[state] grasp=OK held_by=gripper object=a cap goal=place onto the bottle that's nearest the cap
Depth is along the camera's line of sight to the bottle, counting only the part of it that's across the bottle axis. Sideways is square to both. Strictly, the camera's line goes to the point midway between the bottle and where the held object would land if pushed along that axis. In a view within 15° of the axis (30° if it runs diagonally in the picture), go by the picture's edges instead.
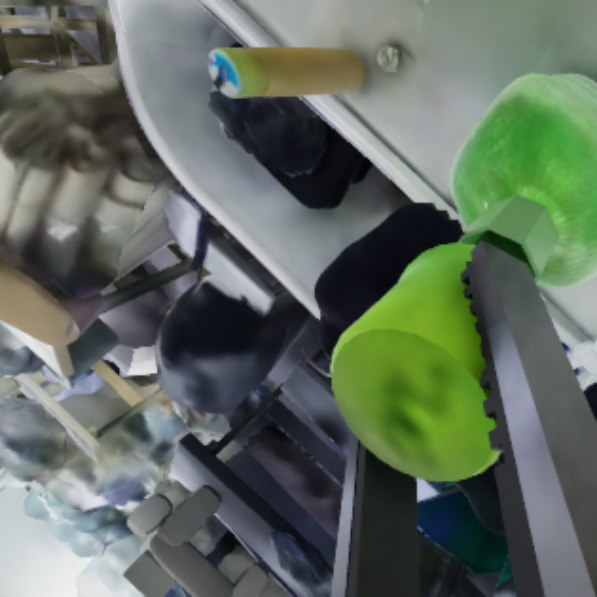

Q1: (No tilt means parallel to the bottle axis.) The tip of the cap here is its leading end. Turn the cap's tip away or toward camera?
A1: toward
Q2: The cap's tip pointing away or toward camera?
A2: away
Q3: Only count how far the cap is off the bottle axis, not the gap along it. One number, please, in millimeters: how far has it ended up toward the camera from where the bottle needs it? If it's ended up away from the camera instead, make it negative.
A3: +3 mm
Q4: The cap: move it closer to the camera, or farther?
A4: Farther
